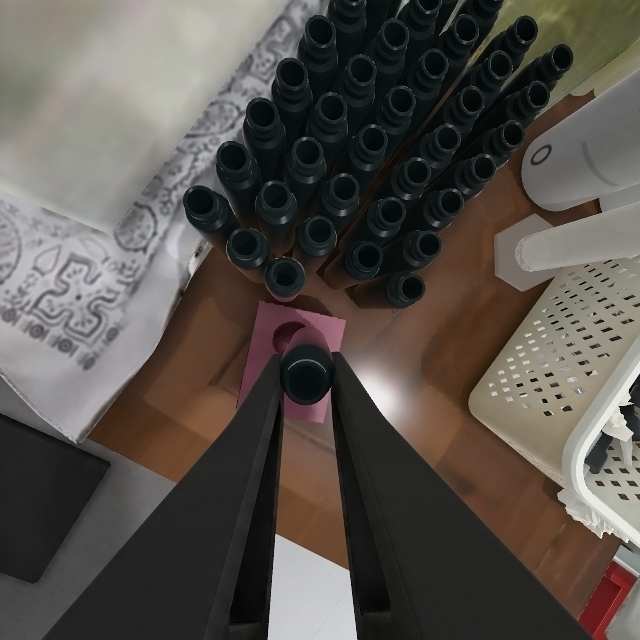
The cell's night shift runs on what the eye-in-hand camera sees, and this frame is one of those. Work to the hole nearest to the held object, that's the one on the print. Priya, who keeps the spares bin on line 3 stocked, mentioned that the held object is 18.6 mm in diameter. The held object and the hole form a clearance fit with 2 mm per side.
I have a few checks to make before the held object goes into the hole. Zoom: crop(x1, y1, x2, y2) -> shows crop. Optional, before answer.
crop(220, 270, 360, 410)
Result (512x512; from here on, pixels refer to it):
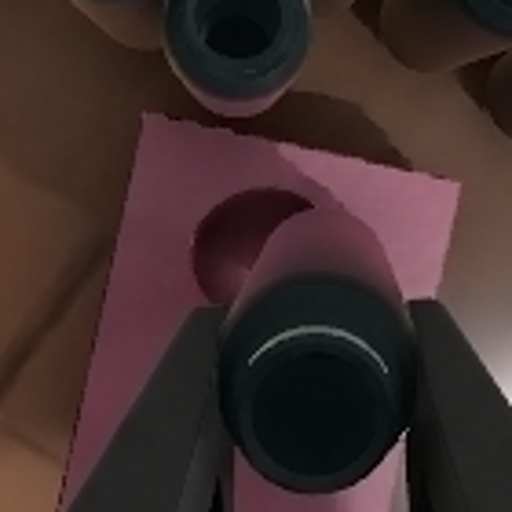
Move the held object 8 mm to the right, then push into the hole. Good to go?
Not yet. That move goes the wrong way. Swing the held object's rear end 6° to the right, pivoting on its leading end. Move the held object 8 mm to the left. Then slide it straight in.
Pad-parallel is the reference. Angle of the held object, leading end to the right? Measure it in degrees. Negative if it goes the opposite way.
+1
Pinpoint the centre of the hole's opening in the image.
(265, 265)
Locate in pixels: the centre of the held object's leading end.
(324, 271)
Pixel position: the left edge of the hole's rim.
(186, 266)
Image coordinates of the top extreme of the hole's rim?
(265, 187)
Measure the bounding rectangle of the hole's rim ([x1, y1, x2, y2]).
[186, 187, 343, 342]
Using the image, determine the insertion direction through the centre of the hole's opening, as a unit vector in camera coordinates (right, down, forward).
[-0.14, -0.04, 0.99]
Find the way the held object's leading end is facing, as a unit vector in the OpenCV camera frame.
[-0.04, -0.07, 1.00]
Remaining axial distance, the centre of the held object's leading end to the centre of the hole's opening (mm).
Hard to tell from nearly end-on: probably 0 to 14 mm. A side view would help.
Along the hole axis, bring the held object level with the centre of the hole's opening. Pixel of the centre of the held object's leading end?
(322, 268)
